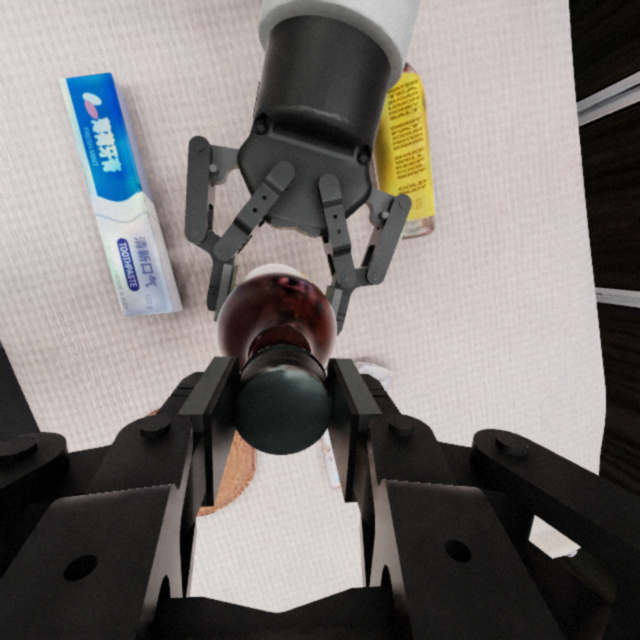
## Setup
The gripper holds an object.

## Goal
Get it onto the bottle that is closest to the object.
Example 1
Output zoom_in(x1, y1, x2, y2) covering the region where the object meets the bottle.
zoom_in(190, 290, 360, 460)
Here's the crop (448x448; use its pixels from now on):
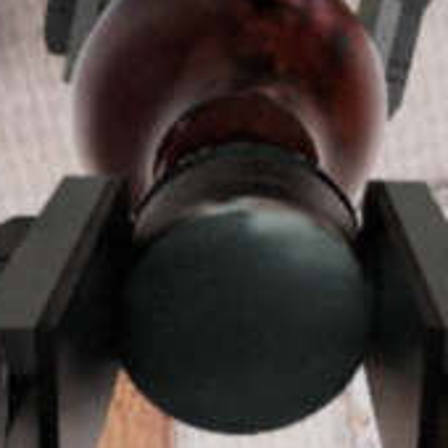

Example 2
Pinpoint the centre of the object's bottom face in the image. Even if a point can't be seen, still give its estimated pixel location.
[245, 252]

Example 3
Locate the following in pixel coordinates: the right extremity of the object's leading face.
[361, 244]

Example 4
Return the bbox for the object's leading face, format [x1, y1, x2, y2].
[127, 143, 361, 354]

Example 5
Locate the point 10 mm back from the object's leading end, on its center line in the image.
[245, 292]

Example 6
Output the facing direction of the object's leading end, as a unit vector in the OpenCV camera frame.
[-0.10, -0.28, 0.96]

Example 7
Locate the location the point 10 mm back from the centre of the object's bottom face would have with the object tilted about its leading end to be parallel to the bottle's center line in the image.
[247, 284]

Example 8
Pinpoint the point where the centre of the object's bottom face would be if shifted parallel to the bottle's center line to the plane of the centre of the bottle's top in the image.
[244, 228]

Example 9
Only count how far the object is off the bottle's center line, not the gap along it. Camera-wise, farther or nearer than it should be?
Farther

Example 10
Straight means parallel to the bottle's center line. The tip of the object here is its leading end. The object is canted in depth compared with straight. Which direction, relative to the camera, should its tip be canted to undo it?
Away from the camera

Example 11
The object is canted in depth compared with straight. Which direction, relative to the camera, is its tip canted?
Toward the camera
